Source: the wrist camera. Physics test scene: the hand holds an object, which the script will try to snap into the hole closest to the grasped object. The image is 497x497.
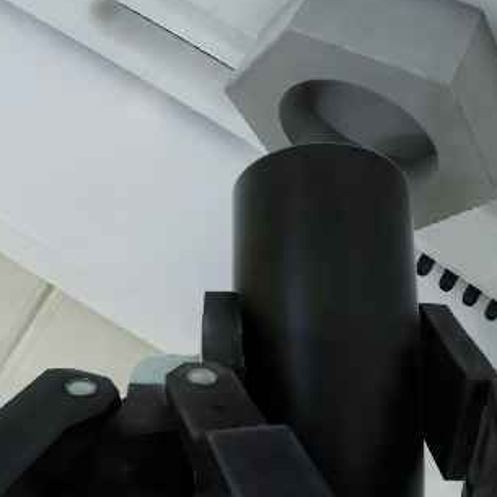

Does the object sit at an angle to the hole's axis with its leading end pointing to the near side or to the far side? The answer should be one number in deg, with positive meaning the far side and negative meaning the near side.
+7

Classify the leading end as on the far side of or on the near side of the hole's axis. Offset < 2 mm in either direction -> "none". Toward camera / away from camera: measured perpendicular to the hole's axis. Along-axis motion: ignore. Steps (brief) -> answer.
Leading end at x=320, y=190, hole at x=357, y=141
Gap along the axis ≈ 21.1 mm
Pushed straight in, it lands at x=356, y=124
Its miss has a component of 15.3 px to the near side
Scale that way ≈ 2.26 px/mm
Offset = 15.3 / 2.26 = 6.8 mm
Final answer: Near side

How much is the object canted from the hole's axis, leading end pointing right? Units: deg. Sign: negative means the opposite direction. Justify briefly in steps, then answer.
Leading end at x=320, y=190
50 mm back along its center line: x=326, y=400
If it were straight, that would be at x=219, y=377
The difference has a component of 104.1 px right
At about 4.86 px/mm, that's 104.1 / 4.86 = 21.4 mm
Its rear end leans asin(21.4 / 50) = 25° that way, so its leading end points left
Final answer: -25
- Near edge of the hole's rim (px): x=381, y=95
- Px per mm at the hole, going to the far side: 2.2
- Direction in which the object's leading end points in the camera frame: [0.05, -0.89, 0.46]
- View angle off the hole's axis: 56°
